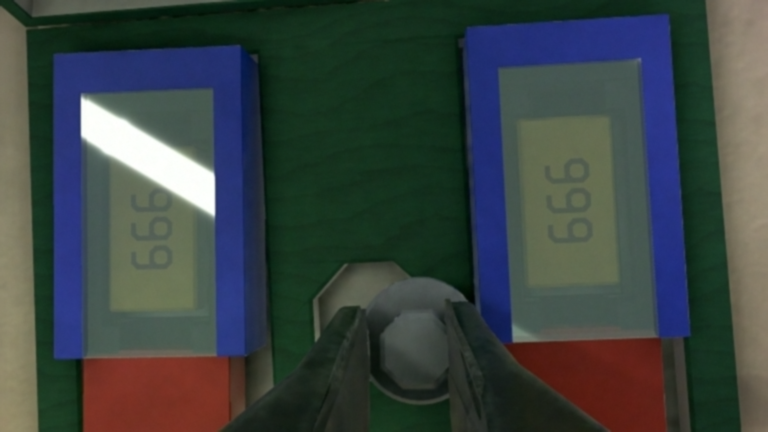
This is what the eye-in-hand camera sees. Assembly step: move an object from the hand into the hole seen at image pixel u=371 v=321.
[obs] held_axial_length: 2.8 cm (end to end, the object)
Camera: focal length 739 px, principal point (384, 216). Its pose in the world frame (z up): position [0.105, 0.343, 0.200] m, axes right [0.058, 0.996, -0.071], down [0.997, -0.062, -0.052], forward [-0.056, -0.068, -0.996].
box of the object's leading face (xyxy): [362, 276, 479, 393]
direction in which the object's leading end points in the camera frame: [0.07, 0.05, 1.00]

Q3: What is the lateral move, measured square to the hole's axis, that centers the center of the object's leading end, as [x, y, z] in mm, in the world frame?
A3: [-2.2, -12.2, 0.0]

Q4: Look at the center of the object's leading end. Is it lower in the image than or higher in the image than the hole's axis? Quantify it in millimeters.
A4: lower, 1.4 mm
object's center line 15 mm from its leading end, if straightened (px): (418, 343)
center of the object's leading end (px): (420, 335)

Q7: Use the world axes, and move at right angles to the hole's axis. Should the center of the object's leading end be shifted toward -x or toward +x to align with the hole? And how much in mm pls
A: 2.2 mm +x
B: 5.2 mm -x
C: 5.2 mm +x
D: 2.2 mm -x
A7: D

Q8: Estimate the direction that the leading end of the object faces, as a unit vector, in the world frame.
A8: [0.00, 0.00, -1.00]
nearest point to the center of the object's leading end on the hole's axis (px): (365, 328)

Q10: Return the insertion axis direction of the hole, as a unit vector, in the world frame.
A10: [0.00, 0.00, -1.00]
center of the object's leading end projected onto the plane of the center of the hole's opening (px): (421, 327)
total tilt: 0.2°
